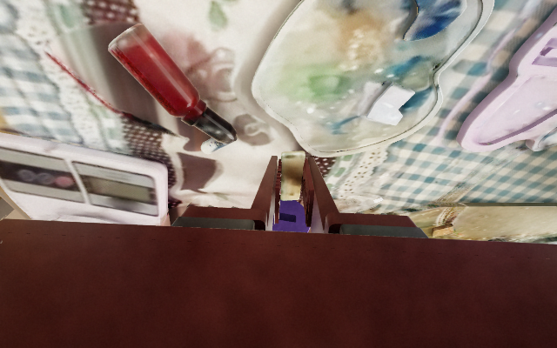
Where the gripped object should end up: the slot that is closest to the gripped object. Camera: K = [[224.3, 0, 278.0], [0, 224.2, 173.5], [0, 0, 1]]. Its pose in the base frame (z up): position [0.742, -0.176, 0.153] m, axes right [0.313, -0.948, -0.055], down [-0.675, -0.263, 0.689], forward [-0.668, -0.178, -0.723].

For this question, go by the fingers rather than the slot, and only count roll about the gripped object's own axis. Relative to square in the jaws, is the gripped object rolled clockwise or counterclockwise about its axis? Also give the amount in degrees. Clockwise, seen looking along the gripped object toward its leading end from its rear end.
Counterclockwise, 3°
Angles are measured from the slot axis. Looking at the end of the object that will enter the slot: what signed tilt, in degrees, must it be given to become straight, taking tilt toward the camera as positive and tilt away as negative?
-6°
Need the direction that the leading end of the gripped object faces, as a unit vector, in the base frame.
[-0.94, -0.30, 0.16]
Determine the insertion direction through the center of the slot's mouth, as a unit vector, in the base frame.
[-0.99, -0.12, 0.00]
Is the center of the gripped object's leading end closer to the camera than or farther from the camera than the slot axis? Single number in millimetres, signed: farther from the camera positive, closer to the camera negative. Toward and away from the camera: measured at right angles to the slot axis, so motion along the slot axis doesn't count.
8.5
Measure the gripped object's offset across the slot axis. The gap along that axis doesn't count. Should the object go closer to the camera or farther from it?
Closer
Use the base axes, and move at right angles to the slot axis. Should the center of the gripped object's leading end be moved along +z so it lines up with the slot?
Yes
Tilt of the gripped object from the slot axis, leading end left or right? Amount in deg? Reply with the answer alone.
Right, 13°
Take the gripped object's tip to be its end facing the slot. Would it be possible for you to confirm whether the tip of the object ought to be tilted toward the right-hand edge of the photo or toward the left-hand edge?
It ought to be tilted toward the left-hand edge.
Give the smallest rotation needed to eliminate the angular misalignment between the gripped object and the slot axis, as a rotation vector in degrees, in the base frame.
[1, -9, -11]
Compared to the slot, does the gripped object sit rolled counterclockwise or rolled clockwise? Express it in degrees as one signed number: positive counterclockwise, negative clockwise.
2
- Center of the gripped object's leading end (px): (289, 199)
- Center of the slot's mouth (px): (285, 217)
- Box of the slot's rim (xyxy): [273, 211, 296, 222]
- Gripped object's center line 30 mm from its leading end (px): (291, 163)
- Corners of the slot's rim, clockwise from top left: (274, 211), (296, 215), (296, 222), (273, 219)
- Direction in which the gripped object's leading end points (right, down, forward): [-0.02, 0.82, 0.57]
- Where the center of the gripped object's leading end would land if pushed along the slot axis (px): (286, 207)
